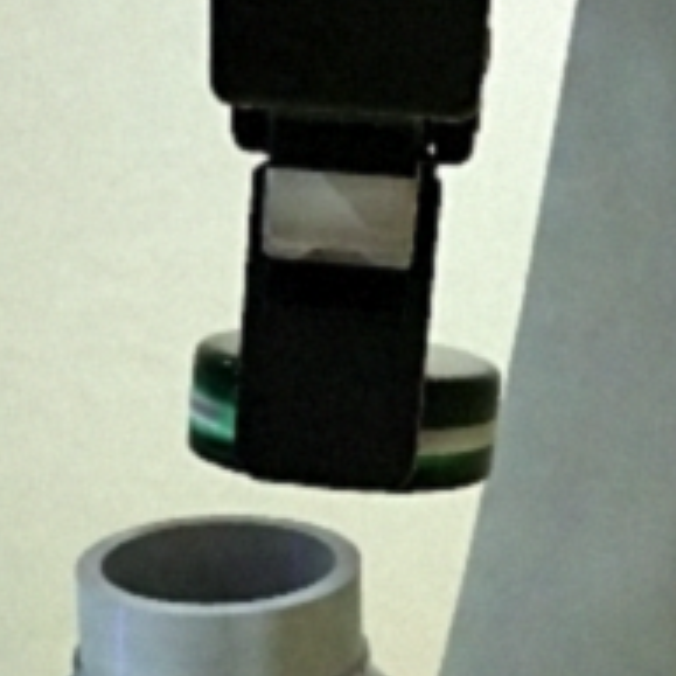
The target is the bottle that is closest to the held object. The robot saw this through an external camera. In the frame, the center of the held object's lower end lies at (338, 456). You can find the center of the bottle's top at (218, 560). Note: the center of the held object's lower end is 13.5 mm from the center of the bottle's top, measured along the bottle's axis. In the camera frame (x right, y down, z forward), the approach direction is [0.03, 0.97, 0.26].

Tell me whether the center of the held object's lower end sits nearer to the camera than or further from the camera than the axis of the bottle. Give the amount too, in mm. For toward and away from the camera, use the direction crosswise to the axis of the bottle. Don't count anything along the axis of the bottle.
1.2 mm further
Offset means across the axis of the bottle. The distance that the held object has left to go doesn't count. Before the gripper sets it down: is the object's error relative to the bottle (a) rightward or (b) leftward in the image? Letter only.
a
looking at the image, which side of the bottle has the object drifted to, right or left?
right
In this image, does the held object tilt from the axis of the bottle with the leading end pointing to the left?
Yes
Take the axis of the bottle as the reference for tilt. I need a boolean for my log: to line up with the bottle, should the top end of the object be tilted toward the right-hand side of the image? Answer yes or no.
no
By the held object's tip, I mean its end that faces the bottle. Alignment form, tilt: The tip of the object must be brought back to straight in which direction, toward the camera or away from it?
The tip must be brought back 5° away from the camera.
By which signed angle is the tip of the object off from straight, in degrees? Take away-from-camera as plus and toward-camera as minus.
-5°
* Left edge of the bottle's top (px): (74, 564)
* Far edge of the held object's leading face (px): (332, 426)
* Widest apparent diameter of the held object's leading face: 306 px
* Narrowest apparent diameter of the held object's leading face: 64 px
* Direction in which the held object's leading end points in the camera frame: [-0.08, 0.98, 0.18]
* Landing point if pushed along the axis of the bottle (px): (340, 554)
